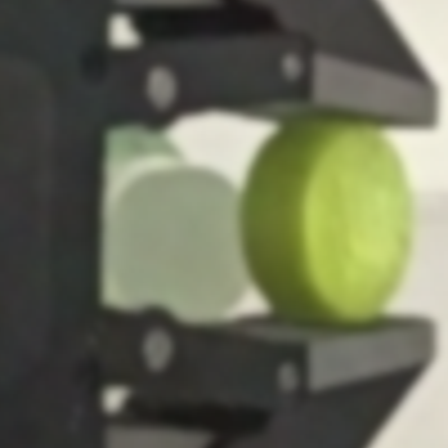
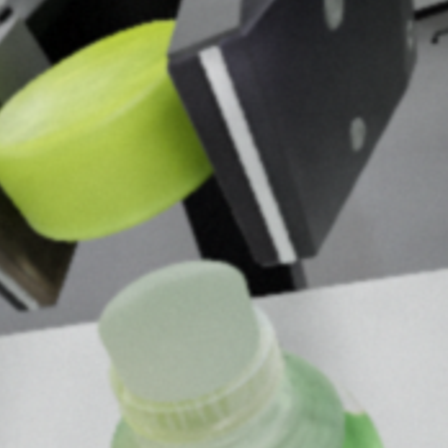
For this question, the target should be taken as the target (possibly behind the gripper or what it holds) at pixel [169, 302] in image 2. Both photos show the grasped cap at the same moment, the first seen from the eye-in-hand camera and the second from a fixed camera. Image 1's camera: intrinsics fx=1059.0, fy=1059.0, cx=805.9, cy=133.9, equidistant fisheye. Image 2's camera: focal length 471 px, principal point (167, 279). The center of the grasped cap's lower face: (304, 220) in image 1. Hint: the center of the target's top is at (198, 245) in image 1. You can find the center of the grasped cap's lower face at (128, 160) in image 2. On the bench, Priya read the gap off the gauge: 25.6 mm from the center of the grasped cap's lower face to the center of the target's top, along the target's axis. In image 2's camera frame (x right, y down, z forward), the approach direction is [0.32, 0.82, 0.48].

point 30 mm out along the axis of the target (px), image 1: (306, 245)
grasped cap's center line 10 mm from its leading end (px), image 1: (356, 221)
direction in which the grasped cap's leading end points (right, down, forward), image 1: [-0.98, 0.02, 0.19]
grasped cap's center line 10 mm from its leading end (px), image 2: (90, 92)
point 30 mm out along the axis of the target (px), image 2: (100, 129)
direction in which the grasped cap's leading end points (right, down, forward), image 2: [0.40, 0.66, 0.64]
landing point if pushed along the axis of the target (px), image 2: (186, 311)
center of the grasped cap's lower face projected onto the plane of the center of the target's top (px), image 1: (213, 222)

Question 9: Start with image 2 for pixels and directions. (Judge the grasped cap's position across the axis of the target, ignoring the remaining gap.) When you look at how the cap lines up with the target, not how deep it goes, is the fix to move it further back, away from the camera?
Yes

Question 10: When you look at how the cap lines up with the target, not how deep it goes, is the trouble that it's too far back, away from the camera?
No

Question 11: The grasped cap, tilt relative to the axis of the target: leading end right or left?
right

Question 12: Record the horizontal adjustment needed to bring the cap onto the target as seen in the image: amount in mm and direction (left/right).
2.0 mm left

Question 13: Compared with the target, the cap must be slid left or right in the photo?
Left

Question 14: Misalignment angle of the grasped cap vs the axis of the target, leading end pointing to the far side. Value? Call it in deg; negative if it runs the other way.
12

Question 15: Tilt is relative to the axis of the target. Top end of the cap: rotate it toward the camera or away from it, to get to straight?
Away
